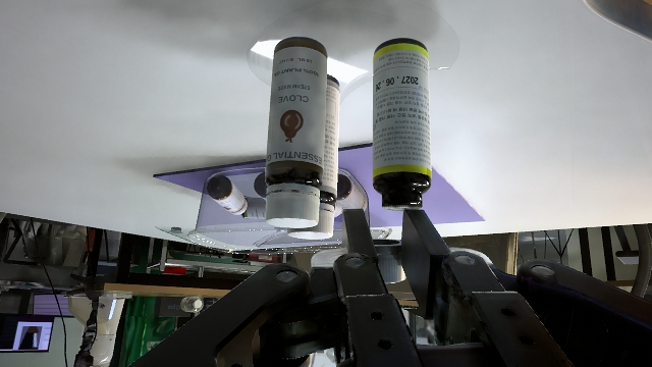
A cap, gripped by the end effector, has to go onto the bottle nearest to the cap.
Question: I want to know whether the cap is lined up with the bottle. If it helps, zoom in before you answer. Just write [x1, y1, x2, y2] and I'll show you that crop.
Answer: [300, 140, 470, 310]
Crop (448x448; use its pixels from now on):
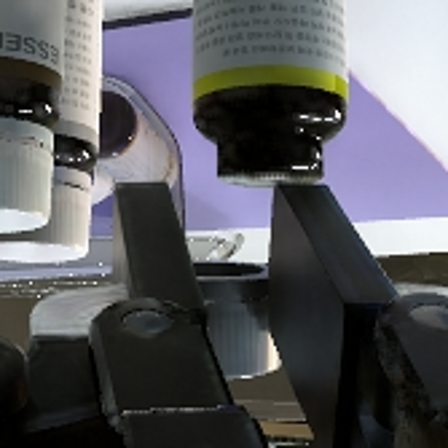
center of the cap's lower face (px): [207, 268]
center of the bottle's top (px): [269, 176]
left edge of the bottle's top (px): [215, 176]
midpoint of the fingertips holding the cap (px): [216, 250]
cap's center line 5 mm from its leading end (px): [207, 303]
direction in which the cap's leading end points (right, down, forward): [0.00, -1.00, -0.01]
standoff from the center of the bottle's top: 15 mm
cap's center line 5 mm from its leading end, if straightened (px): [207, 303]
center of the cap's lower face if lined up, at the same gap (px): [270, 275]
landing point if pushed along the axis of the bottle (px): [208, 168]
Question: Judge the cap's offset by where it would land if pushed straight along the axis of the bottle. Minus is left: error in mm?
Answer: -9 mm
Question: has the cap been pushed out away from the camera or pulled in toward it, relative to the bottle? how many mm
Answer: pulled in toward the camera, 6 mm
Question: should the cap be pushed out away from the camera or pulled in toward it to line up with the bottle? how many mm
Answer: pushed out away from the camera, 6 mm
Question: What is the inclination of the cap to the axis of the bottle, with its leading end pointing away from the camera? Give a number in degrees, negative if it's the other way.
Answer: -16
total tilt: 16°
